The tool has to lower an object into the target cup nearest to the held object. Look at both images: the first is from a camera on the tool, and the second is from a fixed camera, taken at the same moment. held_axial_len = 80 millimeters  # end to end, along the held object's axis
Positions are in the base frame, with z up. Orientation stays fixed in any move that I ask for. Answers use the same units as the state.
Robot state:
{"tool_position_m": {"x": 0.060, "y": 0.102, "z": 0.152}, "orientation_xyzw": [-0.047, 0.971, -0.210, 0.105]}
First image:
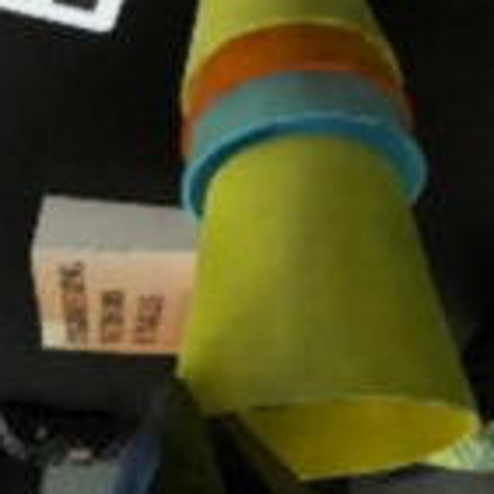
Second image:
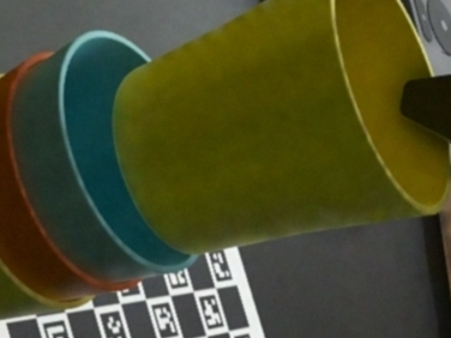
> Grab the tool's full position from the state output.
{"x": 0.060, "y": 0.102, "z": 0.152}
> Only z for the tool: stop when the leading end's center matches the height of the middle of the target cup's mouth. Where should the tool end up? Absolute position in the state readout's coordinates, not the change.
{"x": 0.060, "y": 0.102, "z": 0.149}
